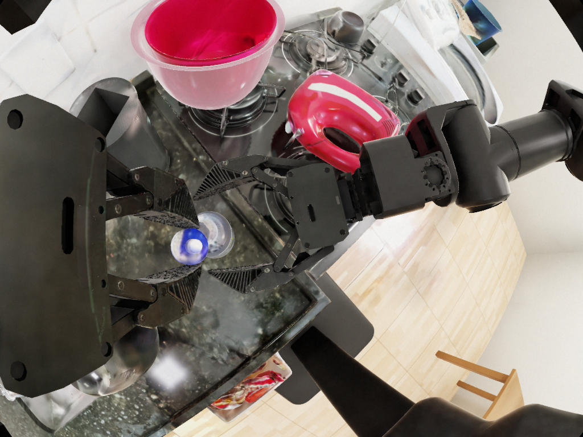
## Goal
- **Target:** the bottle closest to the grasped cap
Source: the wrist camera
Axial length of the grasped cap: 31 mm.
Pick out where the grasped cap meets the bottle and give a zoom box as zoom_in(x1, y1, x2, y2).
zoom_in(150, 190, 250, 290)
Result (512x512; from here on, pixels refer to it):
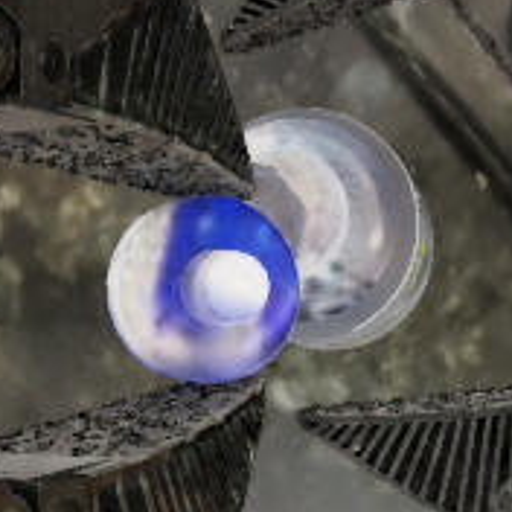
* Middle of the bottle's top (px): [239, 224]
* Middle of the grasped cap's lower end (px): [193, 290]
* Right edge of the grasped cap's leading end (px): [277, 293]
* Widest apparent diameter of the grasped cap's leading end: 181 px
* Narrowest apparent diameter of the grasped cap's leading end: 170 px
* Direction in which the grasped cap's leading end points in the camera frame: [-0.59, 0.12, 0.80]

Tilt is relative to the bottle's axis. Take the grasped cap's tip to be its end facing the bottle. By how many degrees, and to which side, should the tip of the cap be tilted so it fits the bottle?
21° to the right

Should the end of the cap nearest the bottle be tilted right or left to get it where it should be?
right

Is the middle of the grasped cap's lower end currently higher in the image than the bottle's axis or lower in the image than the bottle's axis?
Lower

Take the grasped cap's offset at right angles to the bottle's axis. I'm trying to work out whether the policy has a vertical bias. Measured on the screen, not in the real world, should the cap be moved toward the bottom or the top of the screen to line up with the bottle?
Top

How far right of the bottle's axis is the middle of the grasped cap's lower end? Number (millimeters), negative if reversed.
-5.0

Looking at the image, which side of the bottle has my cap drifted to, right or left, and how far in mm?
Left, 5.0 mm
